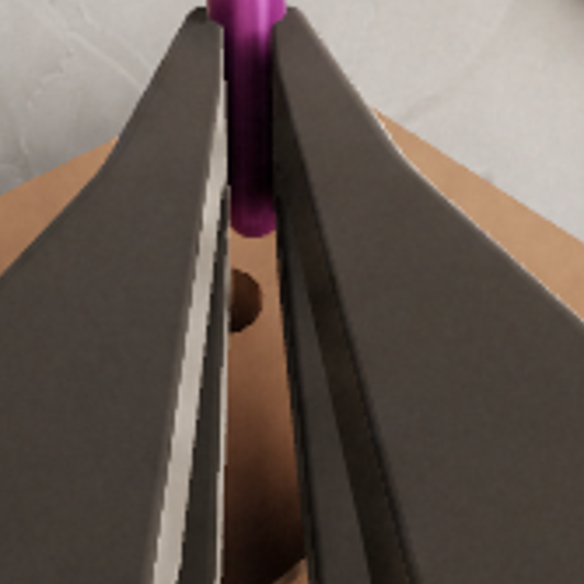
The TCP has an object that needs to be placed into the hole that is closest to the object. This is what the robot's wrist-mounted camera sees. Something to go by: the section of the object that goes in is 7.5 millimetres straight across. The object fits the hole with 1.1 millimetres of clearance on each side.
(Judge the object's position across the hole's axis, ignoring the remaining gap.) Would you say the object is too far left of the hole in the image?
No
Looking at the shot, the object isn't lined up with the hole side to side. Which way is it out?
Right
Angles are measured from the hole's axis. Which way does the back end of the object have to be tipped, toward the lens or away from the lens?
Away from the lens
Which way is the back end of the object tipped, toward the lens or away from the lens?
Toward the lens
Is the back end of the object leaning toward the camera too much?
Yes
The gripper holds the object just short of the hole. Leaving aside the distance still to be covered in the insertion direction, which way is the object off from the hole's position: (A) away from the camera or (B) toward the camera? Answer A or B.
B
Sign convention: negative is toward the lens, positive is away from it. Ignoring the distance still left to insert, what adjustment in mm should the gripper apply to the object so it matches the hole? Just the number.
2.8
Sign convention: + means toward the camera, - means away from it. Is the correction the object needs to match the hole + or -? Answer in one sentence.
The correction is -.
